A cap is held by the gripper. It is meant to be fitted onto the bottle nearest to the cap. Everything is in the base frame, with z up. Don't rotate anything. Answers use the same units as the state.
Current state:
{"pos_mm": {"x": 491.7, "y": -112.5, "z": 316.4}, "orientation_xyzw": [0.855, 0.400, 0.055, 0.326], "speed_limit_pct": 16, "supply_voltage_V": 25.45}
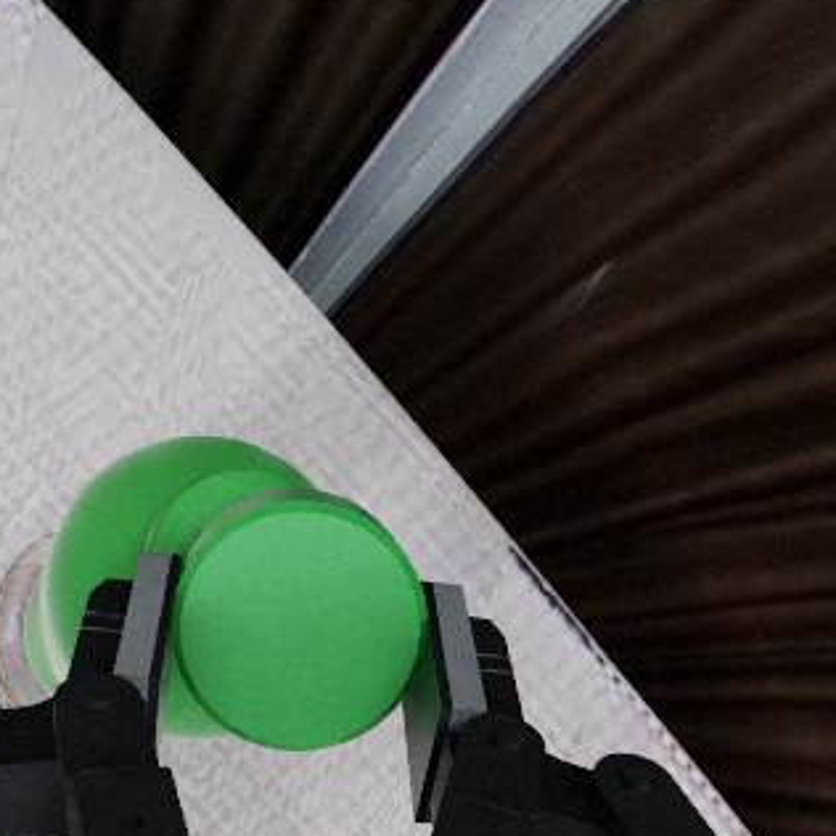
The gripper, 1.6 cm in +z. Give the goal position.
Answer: {"x": 491.7, "y": -112.5, "z": 332.4}
